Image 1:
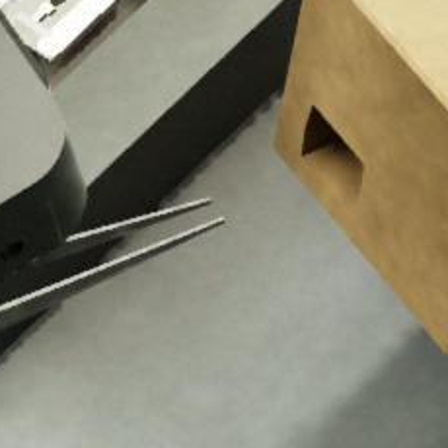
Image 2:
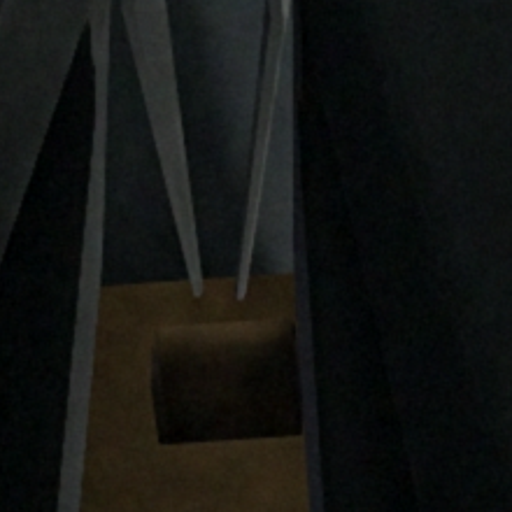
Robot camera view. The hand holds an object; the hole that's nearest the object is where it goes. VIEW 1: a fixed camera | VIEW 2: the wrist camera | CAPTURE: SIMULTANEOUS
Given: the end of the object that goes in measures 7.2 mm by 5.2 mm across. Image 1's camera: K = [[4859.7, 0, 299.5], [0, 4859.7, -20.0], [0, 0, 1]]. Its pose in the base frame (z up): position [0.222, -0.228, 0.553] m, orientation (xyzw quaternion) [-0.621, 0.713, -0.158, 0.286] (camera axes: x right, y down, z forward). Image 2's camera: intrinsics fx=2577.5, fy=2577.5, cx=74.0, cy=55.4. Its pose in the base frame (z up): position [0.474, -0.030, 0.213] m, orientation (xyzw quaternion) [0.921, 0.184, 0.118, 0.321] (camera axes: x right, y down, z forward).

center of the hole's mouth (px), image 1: (332, 160)
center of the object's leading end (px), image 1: (216, 210)
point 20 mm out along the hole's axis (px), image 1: (195, 219)
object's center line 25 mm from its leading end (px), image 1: (38, 277)
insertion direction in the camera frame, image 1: [0.82, -0.33, 0.47]
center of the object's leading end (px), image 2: (218, 292)
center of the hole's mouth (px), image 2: (226, 380)
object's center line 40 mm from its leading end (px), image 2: (213, 36)
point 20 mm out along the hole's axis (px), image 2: (217, 274)
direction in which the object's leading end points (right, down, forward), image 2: [0.06, 0.45, 0.89]
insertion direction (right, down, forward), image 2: [0.08, 0.48, 0.87]
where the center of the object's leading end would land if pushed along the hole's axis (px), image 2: (226, 381)
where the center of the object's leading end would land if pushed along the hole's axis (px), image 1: (332, 160)
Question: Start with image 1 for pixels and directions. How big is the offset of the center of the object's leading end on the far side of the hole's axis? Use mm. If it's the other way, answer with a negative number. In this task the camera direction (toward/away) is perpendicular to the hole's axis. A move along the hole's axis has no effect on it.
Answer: -0.1
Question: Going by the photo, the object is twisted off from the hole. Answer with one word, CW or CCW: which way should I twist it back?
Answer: CCW
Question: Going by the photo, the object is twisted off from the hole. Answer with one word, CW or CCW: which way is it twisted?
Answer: CW
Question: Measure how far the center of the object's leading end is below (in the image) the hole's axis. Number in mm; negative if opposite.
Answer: 0.0
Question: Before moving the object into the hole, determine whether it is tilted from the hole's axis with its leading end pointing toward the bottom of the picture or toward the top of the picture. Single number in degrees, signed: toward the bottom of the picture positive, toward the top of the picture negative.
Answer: 2
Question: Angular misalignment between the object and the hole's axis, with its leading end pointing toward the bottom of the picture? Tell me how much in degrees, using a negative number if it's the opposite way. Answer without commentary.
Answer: 2
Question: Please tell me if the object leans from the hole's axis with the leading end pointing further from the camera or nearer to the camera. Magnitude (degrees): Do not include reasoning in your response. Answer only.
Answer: further, 1°
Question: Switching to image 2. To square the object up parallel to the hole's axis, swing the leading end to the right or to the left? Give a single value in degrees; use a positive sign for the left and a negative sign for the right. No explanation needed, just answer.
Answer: -1
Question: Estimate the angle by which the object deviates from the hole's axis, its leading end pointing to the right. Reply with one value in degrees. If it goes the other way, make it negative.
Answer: -1
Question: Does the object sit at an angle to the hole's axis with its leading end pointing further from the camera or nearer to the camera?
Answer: further
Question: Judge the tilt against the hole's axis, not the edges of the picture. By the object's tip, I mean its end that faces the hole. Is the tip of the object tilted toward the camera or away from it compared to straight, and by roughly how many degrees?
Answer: Away from the camera, 2°
